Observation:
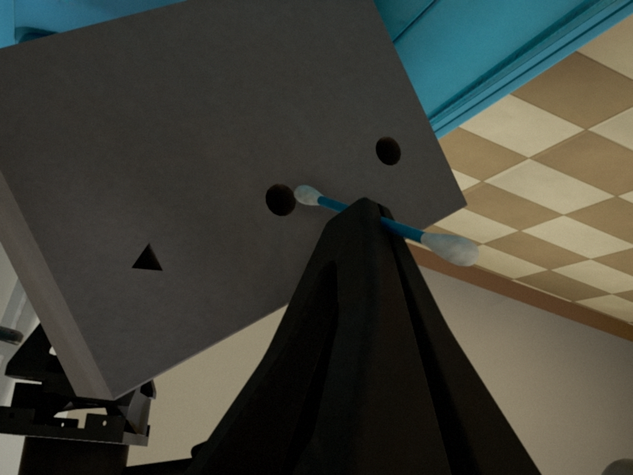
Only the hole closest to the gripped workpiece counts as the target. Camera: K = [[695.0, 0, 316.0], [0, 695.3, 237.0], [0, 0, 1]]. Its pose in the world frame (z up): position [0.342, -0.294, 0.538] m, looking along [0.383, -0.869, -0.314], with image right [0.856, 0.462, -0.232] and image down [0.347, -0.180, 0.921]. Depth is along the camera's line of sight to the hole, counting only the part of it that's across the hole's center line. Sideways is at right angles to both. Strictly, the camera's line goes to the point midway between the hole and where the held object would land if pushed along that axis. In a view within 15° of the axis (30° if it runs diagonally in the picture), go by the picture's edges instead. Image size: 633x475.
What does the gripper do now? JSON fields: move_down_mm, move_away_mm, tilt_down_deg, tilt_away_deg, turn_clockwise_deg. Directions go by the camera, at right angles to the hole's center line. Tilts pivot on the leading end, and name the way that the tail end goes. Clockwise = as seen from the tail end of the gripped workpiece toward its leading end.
{"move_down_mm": -0.5, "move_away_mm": -0.2, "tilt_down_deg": -17, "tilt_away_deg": 14, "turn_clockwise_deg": 0}

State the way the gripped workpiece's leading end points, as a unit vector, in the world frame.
[-0.07, -0.93, -0.37]

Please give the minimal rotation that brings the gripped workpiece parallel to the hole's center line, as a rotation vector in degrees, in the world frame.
[-22, 0, 4]
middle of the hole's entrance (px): [280, 199]
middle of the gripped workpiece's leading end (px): [299, 192]
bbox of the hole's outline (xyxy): [265, 183, 296, 216]
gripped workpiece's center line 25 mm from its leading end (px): [340, 207]

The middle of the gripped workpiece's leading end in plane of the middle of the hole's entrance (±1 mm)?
no
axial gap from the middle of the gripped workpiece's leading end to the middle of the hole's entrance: 10 mm
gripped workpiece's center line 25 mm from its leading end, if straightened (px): [347, 166]
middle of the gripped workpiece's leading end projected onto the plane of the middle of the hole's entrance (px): [282, 201]
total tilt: 22°
